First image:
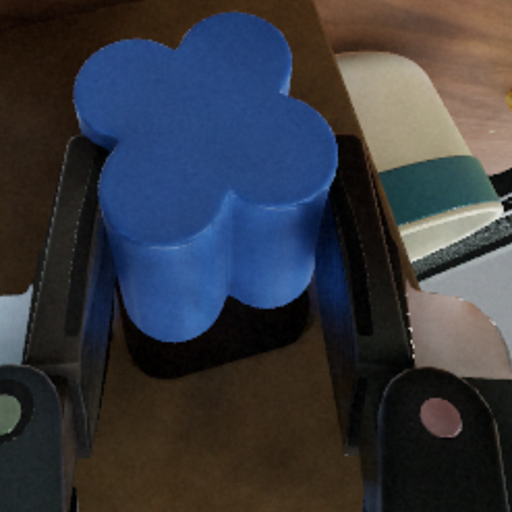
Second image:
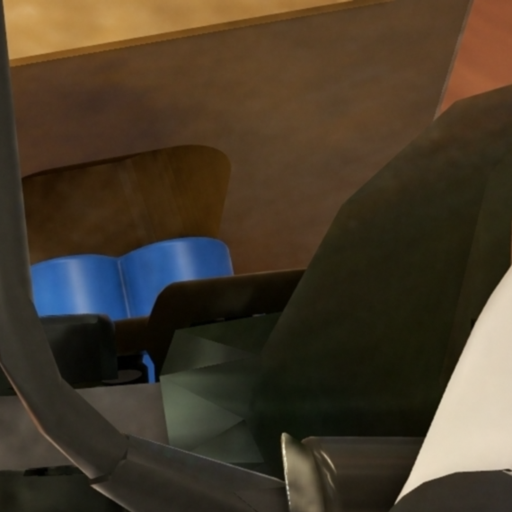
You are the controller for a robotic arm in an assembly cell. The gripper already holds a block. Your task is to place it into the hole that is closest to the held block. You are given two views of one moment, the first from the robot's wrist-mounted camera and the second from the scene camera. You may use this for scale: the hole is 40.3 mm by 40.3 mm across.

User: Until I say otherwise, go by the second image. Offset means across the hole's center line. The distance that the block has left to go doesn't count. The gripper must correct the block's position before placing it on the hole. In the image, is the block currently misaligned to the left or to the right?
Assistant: To the left

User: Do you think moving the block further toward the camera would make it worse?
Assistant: No

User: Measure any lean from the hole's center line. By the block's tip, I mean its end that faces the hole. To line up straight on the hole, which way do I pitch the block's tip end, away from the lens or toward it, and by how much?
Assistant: Away from the lens, 11°

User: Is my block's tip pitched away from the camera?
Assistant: No.

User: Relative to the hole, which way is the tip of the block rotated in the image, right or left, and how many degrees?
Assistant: Right, 6 degrees
